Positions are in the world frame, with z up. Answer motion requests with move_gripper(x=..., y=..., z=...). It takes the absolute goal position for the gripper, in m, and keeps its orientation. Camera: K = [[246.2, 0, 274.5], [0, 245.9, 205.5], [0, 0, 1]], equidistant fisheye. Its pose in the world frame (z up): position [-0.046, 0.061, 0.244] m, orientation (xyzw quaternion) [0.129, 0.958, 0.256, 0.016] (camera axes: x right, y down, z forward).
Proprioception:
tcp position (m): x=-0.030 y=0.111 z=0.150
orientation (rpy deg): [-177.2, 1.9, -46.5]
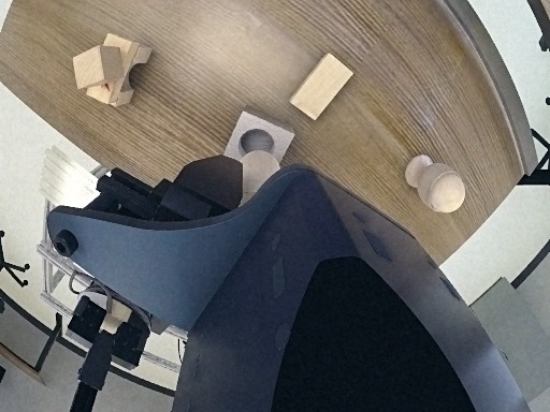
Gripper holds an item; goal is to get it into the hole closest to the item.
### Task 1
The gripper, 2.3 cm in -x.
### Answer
move_gripper(x=-0.053, y=0.111, z=0.150)
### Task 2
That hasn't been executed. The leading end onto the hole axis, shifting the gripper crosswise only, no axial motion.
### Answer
move_gripper(x=-0.029, y=0.104, z=0.150)
